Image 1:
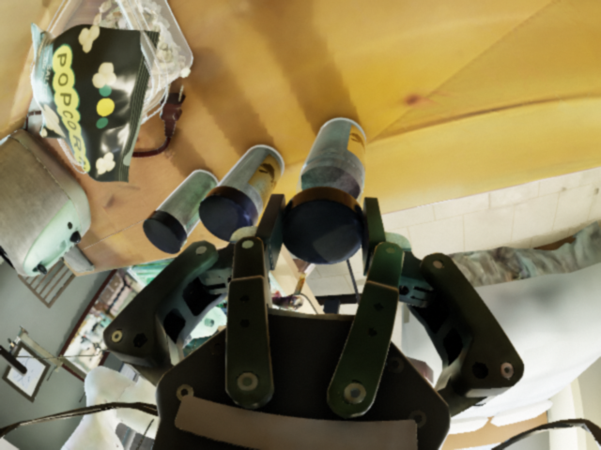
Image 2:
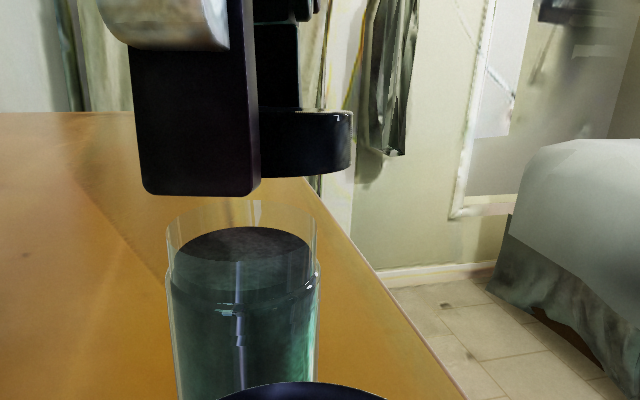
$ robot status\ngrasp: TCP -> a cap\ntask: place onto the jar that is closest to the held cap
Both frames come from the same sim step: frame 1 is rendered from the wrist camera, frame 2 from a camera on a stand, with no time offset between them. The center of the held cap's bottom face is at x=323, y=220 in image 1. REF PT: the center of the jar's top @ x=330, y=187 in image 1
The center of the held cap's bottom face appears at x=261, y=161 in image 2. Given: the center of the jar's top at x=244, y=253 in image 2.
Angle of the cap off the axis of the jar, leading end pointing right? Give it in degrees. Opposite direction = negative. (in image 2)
-1

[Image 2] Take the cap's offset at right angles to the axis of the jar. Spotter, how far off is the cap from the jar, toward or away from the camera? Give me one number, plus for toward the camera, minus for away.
+1.6 mm

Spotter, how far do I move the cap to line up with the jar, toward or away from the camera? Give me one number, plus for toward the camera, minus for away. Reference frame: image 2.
-1.6 mm

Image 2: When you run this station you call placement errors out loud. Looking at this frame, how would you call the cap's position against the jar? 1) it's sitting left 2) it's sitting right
2

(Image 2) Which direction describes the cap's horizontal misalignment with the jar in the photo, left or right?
Right

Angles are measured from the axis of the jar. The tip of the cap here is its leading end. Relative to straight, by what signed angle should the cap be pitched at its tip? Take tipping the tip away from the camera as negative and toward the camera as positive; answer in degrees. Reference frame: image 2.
-7°

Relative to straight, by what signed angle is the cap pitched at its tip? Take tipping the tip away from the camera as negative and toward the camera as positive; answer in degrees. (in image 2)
+7°
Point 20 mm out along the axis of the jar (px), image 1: x=325, y=206
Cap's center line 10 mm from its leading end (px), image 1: x=322, y=232
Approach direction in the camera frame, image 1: [0.22, -0.64, 0.74]
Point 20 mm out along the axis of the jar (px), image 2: x=242, y=184
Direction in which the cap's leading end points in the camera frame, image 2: [-0.03, 0.97, 0.23]
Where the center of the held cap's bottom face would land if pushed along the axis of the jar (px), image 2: x=263, y=255
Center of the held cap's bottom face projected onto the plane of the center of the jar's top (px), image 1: x=329, y=194
